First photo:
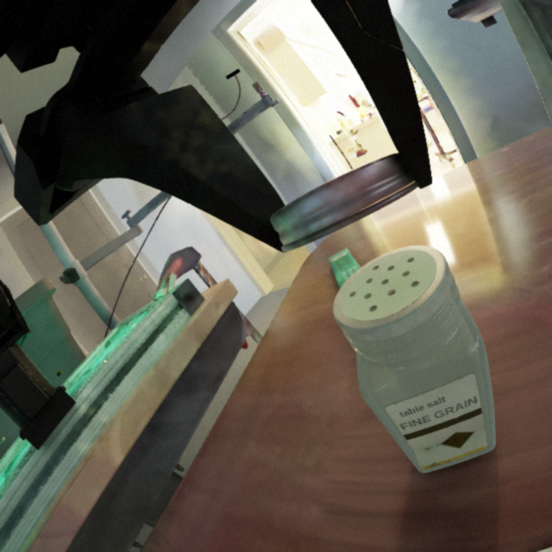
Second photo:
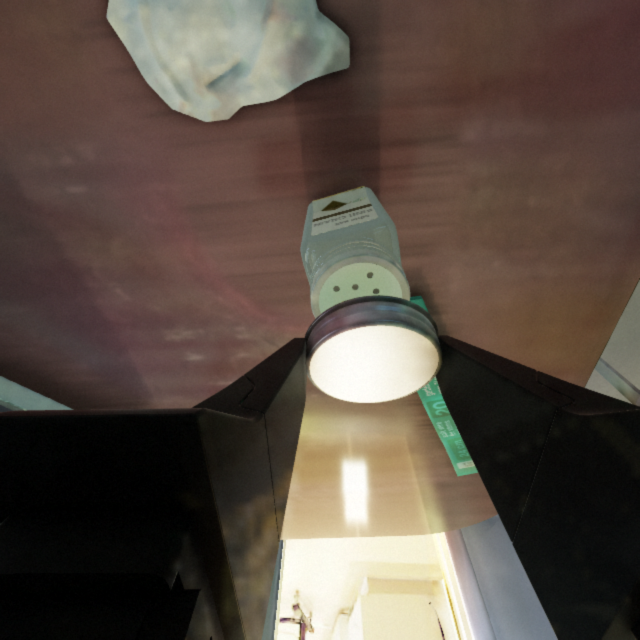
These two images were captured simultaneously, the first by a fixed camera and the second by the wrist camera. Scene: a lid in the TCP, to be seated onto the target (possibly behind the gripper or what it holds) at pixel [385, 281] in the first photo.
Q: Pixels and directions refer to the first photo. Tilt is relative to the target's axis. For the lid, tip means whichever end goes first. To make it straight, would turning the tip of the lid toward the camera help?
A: No

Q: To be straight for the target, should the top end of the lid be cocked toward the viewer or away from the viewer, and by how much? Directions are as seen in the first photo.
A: Toward the viewer, 11°

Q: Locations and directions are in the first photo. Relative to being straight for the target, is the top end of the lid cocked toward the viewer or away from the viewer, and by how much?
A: Away from the viewer, 11°

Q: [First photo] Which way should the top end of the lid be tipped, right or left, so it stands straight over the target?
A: It should be tipped left.

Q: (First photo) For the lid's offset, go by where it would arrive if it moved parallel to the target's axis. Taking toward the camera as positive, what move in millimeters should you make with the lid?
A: 4.2 mm

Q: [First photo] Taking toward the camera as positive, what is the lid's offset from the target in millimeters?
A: -4.2 mm
